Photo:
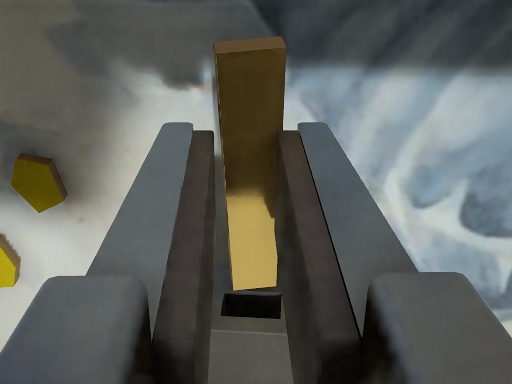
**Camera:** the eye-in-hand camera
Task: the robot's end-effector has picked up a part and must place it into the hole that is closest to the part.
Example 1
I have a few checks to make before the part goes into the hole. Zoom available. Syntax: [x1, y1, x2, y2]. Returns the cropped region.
[140, 170, 340, 370]
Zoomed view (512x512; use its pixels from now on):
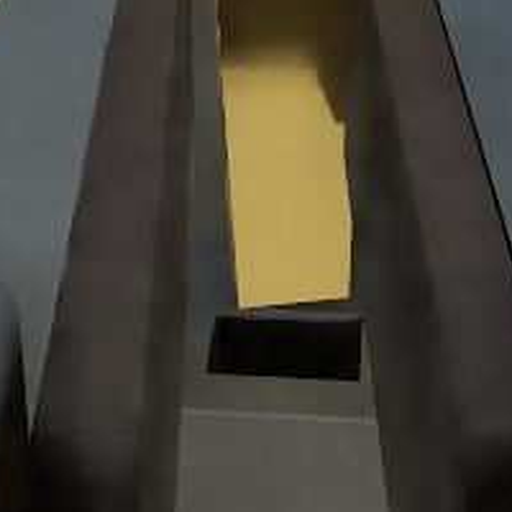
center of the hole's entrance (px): (285, 343)
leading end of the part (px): (289, 285)
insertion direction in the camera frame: [0.01, 0.69, 0.73]
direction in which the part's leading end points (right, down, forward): [0.01, 0.78, 0.62]
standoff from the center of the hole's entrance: 0.6 mm
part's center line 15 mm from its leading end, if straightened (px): (286, 151)
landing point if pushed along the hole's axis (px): (290, 291)
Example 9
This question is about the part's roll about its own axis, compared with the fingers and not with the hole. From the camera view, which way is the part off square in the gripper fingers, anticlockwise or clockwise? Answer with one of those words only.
anticlockwise
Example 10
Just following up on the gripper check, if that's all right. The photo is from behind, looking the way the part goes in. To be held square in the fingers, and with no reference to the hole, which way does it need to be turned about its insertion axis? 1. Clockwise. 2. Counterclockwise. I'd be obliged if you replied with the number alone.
1
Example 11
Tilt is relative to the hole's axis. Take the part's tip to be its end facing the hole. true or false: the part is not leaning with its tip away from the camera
true
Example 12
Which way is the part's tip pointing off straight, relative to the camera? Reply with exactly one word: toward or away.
toward
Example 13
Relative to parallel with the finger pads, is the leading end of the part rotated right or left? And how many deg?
1.4° right
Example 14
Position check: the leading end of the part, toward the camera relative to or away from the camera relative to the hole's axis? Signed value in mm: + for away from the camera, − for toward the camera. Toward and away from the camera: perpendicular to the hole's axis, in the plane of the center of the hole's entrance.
4.4
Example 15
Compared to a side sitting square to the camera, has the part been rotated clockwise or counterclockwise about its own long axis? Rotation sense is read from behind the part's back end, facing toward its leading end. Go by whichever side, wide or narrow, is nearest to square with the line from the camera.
counterclockwise
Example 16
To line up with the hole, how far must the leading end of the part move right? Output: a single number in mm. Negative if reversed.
-0.4
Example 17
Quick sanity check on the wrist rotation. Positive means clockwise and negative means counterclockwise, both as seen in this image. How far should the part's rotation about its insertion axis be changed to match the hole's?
13.8°
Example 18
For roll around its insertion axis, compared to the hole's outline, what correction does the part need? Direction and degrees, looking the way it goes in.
Clockwise 13.8°
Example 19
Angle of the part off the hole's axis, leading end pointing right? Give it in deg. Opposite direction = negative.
-0.7
